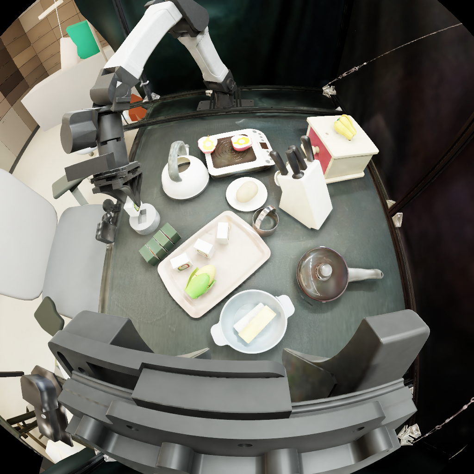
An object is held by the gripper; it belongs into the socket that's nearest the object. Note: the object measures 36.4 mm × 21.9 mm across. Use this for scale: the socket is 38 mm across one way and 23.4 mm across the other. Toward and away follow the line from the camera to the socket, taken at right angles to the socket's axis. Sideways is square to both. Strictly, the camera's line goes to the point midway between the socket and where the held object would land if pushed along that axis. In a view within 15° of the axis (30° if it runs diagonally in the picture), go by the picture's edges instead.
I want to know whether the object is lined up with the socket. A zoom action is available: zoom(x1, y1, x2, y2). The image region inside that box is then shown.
zoom(100, 160, 200, 260)
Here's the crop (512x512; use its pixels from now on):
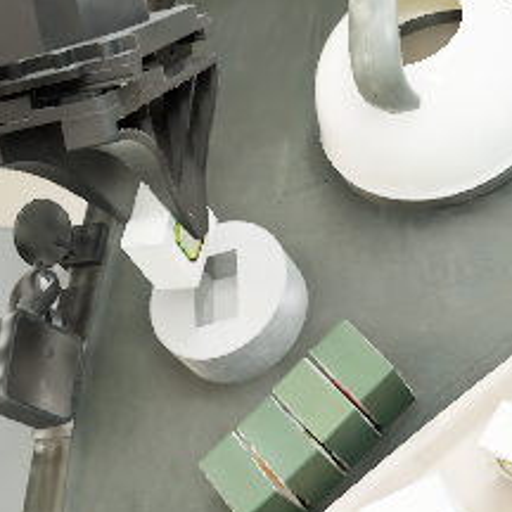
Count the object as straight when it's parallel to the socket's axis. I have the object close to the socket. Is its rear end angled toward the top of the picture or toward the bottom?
Top
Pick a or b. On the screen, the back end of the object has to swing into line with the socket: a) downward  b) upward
a
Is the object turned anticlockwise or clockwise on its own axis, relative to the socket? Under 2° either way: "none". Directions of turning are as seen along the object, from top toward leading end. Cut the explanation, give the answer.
Clockwise
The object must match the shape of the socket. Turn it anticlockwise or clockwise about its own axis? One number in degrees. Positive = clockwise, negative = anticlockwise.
-14
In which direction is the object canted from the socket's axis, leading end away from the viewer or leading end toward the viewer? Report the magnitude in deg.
Toward, 3°
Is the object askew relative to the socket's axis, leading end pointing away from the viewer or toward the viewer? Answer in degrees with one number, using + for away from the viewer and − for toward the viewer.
-3
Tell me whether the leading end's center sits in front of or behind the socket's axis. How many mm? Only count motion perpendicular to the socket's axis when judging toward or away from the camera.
Behind, 0.4 mm
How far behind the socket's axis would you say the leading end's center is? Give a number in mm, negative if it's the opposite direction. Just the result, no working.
0.4
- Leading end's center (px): (187, 254)
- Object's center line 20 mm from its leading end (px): (168, 229)
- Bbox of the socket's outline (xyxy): [194, 247, 238, 328]
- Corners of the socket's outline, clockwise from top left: (194, 260), (237, 247), (238, 316), (194, 328)
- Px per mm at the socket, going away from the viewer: 1.6
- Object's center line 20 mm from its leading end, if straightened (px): (167, 232)
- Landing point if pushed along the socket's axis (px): (216, 286)
